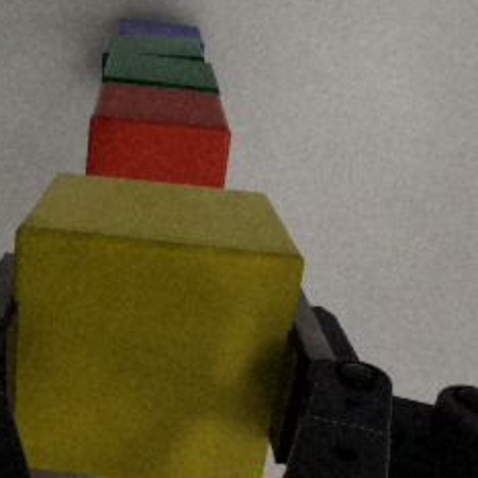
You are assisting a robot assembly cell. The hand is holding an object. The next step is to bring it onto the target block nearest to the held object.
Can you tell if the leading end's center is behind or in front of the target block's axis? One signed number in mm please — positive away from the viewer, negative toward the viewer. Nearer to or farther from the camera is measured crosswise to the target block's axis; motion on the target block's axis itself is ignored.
-13.6
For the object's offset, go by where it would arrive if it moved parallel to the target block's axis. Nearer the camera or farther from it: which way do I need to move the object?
Farther from it.
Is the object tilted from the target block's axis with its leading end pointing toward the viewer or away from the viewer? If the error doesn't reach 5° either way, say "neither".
Away
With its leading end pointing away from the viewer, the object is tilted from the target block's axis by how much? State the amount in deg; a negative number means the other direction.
10
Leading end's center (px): [150, 282]
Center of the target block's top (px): [153, 187]
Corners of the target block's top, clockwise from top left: [89, 116], [232, 130], [213, 254], [80, 241]
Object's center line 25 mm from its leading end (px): [150, 323]
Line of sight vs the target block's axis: 23°
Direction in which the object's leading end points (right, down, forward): [0.00, -0.28, 0.96]
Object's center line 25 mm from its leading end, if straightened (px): [149, 342]
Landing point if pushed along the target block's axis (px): [153, 152]
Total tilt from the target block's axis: 10°
